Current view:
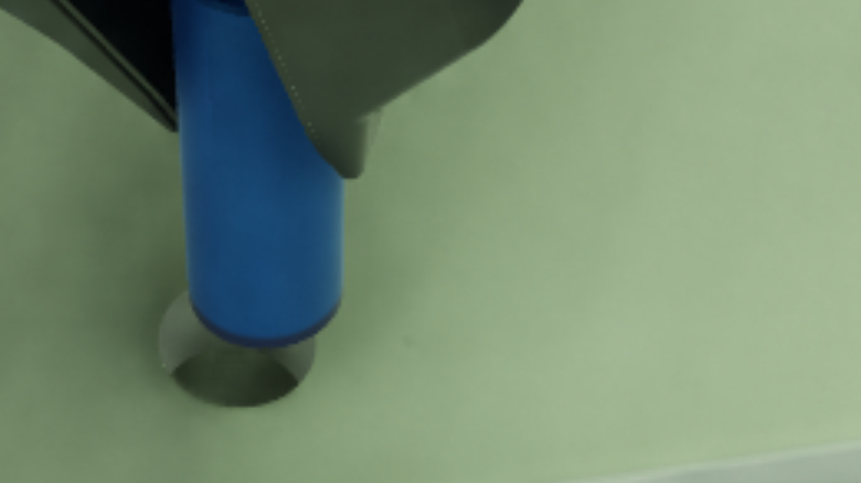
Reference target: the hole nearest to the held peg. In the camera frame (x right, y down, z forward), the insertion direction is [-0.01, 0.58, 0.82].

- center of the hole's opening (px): (237, 340)
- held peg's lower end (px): (265, 290)
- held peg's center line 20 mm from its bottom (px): (261, 163)
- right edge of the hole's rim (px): (315, 346)
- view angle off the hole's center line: 35°
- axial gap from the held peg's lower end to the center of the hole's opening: 12 mm
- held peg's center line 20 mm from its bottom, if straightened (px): (275, 170)
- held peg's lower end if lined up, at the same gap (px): (241, 278)
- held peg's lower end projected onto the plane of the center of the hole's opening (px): (260, 352)
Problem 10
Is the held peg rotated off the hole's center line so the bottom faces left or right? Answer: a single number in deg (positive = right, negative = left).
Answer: 4
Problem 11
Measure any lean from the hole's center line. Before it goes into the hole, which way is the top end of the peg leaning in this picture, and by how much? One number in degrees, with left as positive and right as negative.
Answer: 4°
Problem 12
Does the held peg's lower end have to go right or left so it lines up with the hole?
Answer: left
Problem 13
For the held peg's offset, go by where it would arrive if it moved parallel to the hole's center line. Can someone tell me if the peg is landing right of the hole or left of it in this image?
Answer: It's landing right of it.
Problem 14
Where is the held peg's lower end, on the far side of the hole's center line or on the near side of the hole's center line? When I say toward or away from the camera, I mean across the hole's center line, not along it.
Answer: near side
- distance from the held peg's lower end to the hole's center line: 3 mm
